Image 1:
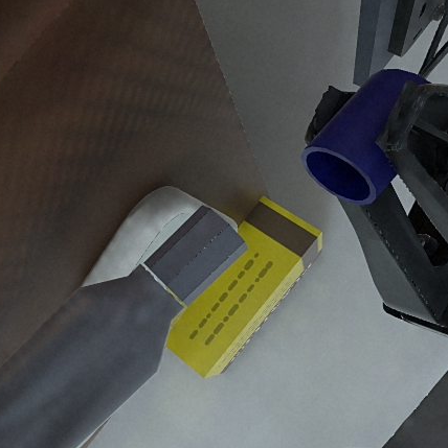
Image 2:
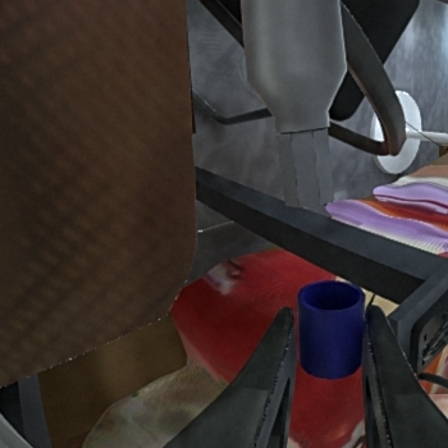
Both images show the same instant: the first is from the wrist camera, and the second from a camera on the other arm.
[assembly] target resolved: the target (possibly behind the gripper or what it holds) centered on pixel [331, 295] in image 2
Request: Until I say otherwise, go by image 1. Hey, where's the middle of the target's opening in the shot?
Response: [337, 176]
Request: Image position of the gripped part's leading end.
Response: [225, 226]
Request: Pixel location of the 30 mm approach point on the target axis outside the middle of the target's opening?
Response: [242, 278]
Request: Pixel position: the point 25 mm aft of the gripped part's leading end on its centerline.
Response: [143, 305]
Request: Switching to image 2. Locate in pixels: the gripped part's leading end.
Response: [309, 200]
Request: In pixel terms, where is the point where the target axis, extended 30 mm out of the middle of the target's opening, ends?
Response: [333, 182]
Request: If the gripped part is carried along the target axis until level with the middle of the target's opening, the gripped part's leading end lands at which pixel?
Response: [310, 281]
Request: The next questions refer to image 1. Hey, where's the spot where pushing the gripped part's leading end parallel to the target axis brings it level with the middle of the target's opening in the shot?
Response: [297, 148]
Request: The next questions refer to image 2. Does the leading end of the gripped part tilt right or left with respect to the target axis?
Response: Right
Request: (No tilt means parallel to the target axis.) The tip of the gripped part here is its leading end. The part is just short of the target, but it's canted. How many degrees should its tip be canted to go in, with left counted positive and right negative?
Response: +7°
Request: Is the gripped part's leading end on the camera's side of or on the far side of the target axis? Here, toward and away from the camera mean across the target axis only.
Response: Far side
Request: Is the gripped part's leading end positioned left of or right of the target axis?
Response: Left
